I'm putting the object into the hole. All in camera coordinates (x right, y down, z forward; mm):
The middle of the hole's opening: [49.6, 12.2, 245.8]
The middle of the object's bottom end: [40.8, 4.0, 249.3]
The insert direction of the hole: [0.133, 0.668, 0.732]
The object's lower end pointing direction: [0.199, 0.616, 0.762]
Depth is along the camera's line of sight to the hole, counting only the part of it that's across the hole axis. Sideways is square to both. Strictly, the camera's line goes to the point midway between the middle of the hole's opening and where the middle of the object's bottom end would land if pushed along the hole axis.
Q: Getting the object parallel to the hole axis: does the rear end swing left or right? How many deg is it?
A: 3° right

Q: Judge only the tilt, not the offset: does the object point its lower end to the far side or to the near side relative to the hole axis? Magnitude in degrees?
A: 4° to the far side

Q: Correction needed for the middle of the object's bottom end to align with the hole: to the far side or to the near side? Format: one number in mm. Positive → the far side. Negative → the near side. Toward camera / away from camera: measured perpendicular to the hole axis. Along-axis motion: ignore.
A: -7.3

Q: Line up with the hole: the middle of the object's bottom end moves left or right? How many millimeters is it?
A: 9.3 mm right
